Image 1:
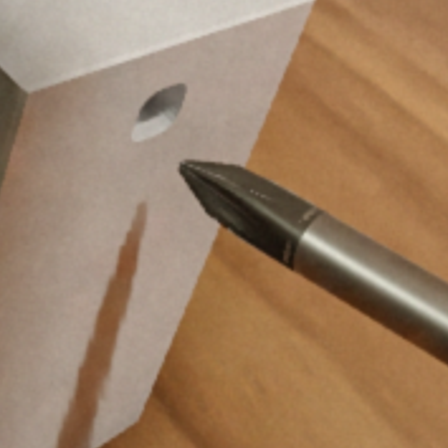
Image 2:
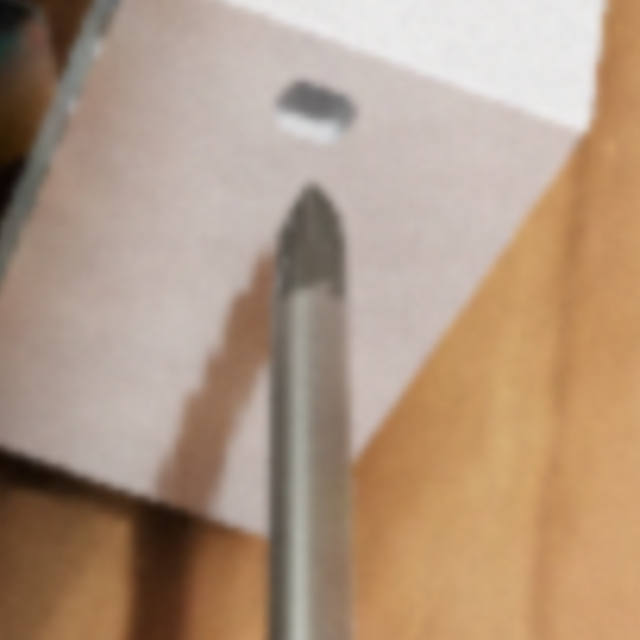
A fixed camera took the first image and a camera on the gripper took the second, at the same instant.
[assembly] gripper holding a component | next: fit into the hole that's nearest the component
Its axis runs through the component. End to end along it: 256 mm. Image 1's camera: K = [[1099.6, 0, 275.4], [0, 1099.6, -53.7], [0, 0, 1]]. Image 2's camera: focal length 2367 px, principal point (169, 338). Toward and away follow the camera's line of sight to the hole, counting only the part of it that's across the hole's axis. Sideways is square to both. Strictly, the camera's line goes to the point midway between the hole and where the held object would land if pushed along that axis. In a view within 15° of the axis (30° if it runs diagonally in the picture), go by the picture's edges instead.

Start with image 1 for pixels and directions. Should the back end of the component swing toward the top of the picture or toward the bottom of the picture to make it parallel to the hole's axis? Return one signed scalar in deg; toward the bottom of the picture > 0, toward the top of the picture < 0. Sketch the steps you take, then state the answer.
Leading end at (181, 165)
20 mm back along its center line: (358, 271)
If it were straight, that would be at (335, 308)
The difference has a component of 43.5 px toward the top of the picture
At about 11.76 px/mm, that's 43.5 / 11.76 = 3.7 mm
Its back end leans asin(3.7 / 20) = 11° that way, so its leading end points toward the bottom of the picture
Final answer: +11
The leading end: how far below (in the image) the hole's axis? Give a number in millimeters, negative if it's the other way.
+2.2
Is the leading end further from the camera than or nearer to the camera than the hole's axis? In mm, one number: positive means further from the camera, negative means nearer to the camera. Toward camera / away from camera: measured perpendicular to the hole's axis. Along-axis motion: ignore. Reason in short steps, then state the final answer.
Image 1: leading end at (181, 165), hole at (159, 112)
Image 2: leading end at (310, 186), hole at (313, 113)
Let g be the gap along the axis, d the offset away from image 1's camera, and s the offset downward in image 1
s ≈ 2.2 mm
In image 1 it looks 4.9 mm out along the axis: 0.89 g + 0.46 d - 0.01 s = 4.9
In image 2 it looks 1.0 mm across the axis (right is positive): 0.58 d - 0.81 s = 1.0
Solving: g = 3.1 mm, d = 4.8 mm
Final answer: +4.8
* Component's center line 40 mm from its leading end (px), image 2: (308, 575)
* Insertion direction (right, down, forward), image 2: [0.19, -0.77, 0.60]
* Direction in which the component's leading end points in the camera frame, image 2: [0.04, -0.71, 0.71]
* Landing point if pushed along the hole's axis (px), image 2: (316, 158)
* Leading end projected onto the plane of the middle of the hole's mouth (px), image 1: (160, 145)
